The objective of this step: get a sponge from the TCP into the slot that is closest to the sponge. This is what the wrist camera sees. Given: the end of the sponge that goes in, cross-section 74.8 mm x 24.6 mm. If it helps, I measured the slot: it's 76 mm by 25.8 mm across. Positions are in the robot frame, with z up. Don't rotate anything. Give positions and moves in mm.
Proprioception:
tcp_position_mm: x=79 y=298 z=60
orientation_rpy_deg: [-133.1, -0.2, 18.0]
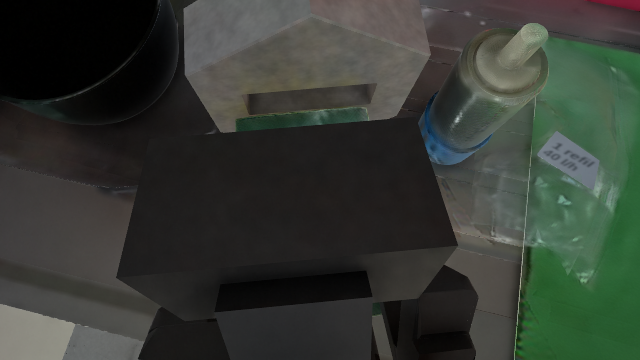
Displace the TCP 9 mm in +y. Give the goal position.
x=79 y=307 z=60
